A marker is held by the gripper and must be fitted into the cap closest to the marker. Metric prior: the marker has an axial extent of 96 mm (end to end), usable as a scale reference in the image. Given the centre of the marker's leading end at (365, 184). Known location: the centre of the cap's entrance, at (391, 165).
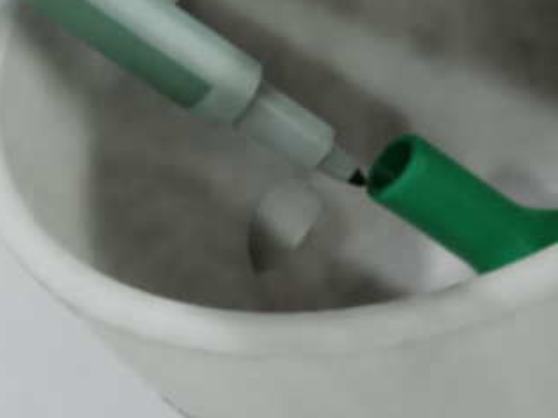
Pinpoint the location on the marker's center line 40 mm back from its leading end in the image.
(117, 14)
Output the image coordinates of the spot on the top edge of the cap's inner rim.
(408, 142)
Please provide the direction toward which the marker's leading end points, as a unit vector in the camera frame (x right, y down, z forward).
[0.82, 0.51, 0.27]
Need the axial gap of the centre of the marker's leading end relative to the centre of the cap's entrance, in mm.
2 mm
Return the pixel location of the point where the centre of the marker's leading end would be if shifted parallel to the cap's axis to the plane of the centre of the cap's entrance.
(379, 193)
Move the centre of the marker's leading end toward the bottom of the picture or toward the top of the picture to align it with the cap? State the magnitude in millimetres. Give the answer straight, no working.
Up, 4 mm
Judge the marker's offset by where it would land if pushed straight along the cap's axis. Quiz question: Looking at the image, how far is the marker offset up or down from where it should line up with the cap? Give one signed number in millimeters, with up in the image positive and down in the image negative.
-4 mm
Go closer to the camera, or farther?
Farther.
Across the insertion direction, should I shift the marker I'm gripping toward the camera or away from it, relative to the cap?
I should shift it away from the camera.
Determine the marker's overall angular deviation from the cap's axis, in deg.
0 degrees
